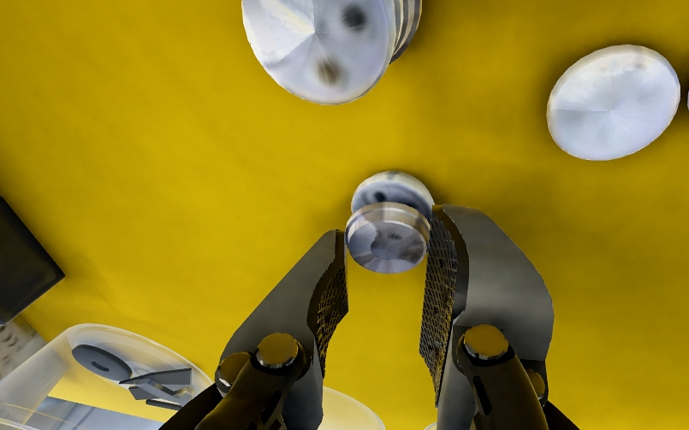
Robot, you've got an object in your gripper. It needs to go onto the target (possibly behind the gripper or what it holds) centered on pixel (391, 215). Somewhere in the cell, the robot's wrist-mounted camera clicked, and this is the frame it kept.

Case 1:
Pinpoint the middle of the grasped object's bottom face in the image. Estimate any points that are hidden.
(388, 233)
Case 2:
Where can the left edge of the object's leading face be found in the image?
(345, 225)
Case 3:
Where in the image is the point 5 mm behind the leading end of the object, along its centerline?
(387, 245)
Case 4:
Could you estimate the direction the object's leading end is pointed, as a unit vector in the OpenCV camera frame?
[0.05, -0.74, 0.68]
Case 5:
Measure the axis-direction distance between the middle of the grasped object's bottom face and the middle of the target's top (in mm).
3.8
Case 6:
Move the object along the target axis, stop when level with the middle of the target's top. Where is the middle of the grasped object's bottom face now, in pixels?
(390, 224)
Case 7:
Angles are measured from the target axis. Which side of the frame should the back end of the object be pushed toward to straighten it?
Left
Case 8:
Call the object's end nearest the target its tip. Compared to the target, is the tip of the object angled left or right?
Left.
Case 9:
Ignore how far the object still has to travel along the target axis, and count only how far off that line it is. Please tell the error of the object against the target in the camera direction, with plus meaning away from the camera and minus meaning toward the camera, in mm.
+3.9 mm
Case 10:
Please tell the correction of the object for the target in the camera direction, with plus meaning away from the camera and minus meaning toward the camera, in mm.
-3.9 mm
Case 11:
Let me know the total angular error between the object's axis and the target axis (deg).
11
